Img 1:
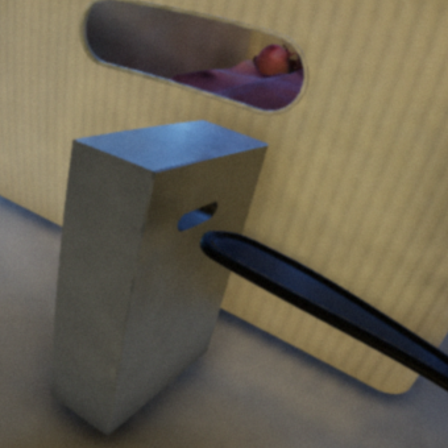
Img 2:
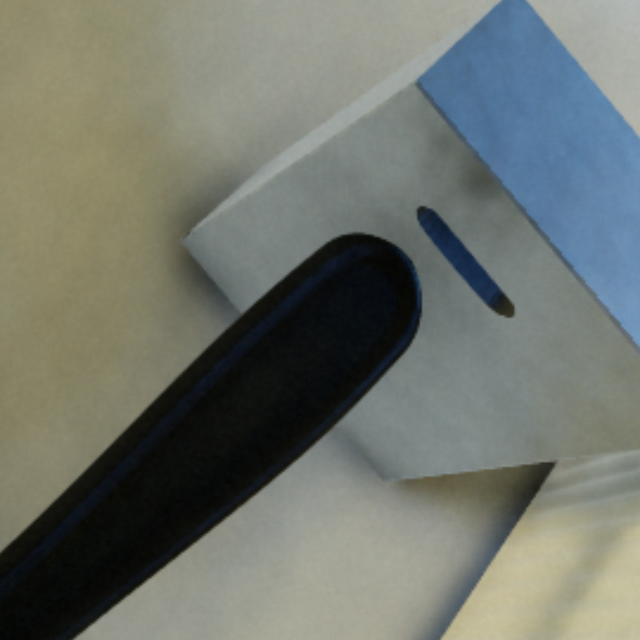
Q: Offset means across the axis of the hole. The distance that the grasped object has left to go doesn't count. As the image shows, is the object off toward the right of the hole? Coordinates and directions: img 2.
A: No
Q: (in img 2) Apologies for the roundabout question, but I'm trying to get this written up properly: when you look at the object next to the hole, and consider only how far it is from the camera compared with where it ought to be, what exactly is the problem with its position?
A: It's too close to the camera
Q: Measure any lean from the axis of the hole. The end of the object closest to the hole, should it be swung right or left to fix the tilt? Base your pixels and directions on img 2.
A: It should be swung left.
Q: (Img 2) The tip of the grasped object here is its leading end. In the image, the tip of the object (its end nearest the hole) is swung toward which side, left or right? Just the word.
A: right
